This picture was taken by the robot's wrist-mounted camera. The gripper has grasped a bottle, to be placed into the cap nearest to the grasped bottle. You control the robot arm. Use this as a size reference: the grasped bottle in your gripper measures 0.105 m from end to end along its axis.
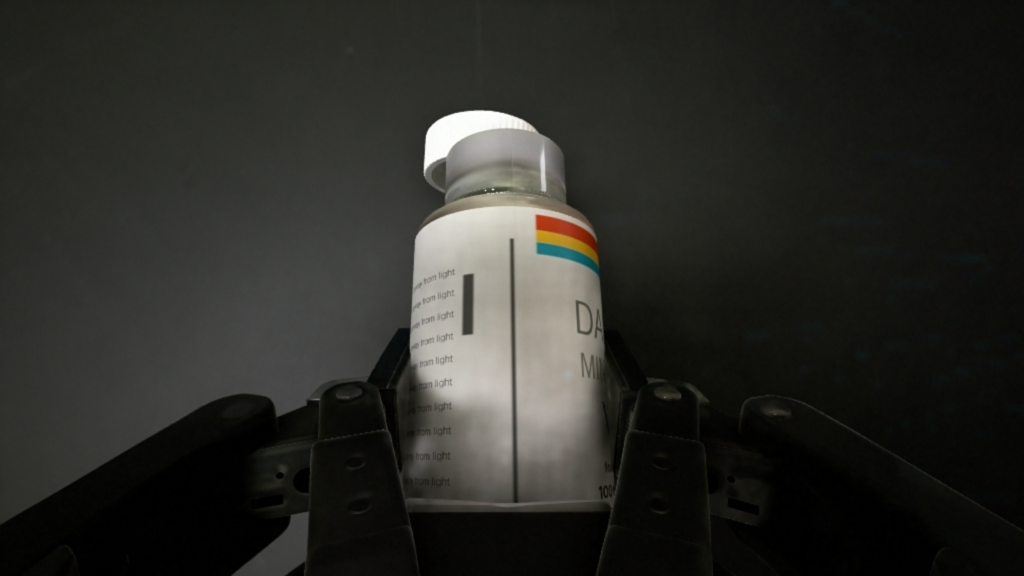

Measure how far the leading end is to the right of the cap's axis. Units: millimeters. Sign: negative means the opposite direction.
6.8
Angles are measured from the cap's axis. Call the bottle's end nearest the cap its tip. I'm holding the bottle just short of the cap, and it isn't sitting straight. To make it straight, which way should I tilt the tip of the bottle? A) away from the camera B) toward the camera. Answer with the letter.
B
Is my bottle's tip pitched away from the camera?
Yes.
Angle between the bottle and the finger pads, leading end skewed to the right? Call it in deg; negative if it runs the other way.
-1
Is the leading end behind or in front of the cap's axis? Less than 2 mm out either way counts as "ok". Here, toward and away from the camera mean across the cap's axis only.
in front
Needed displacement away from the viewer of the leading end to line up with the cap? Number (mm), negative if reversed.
21.4
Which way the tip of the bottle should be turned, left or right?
It should be turned to the right.
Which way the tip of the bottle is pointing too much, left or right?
It points too much to the left.
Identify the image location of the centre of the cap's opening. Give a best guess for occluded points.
(483, 179)
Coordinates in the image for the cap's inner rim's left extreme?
(431, 177)
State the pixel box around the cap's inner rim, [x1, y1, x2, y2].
[431, 155, 534, 198]
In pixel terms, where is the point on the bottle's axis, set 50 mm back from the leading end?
(507, 328)
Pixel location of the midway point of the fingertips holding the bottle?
(508, 356)
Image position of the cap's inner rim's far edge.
(483, 198)
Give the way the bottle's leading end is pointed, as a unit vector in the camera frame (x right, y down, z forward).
[-0.01, -0.95, 0.31]
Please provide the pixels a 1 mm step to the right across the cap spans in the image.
3.0
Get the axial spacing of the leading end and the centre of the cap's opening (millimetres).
4.2 mm
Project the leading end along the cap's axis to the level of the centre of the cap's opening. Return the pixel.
(505, 150)
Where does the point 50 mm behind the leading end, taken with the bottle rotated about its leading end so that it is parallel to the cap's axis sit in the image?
(501, 332)
